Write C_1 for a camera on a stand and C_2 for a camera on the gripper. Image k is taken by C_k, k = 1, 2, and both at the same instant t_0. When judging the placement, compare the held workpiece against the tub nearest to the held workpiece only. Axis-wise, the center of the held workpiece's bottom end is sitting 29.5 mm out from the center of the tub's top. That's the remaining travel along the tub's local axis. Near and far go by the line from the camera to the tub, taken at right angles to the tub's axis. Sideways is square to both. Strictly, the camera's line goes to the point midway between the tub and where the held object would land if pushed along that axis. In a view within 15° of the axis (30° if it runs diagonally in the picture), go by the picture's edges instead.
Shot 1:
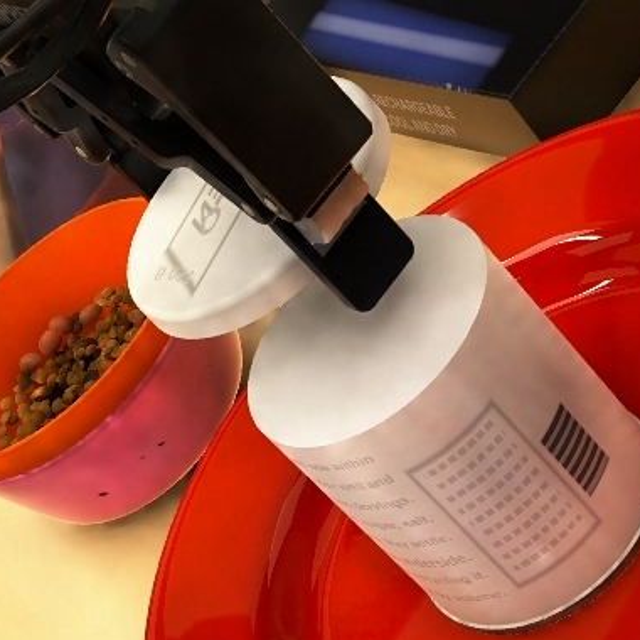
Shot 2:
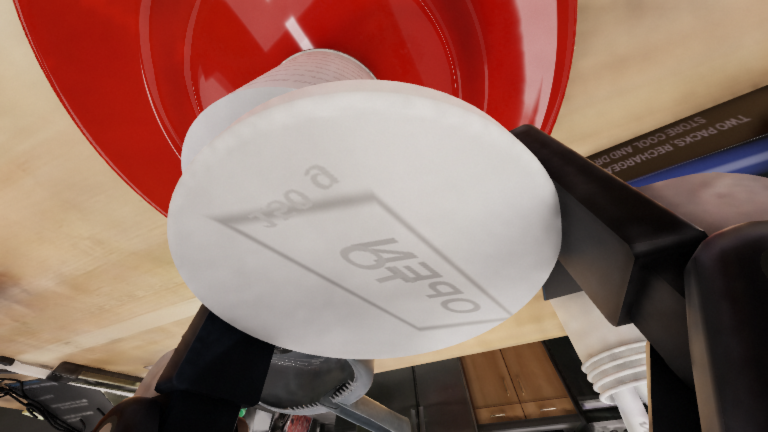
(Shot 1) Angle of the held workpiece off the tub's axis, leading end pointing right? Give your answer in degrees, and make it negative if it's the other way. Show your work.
Leading end at (264, 214)
10 mm back along its center line: (240, 190)
If it were straight, that would be at (240, 189)
The difference has a component of 0.6 px left
At about 3.97 px/mm, that's 0.6 / 3.97 = 0.2 mm
Its back end leans asin(0.2 / 10) = 1° that way, so its leading end points right
So: 1
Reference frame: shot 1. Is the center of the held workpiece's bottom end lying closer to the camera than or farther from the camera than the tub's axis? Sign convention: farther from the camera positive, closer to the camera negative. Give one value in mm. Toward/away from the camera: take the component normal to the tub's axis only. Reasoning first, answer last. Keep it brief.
Shot 1: leading end at (264, 214), tub at (362, 327)
Shot 2: leading end at (371, 259), tub at (302, 203)
Let g be the gap along the axis, d the offset away from shot 1's camera, and s the offset to the right in shot 1
s ≈ 1.6 mm
In shot 1 it looks 38.1 mm out along the axis: 0.84 g + 0.55 d = 38.1
In shot 2 it looks 7.6 mm out along the axis: 0.63 g - 0.49 d + 0.6 s = 7.6
Solving: g = 29.4 mm, d = 24.3 mm
So: 24.3
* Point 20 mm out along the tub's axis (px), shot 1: (315, 278)
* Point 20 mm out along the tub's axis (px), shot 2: (287, 245)
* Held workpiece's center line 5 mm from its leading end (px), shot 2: (371, 275)
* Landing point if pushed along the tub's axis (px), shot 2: (371, 192)
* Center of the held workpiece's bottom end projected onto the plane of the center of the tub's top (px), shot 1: (331, 286)
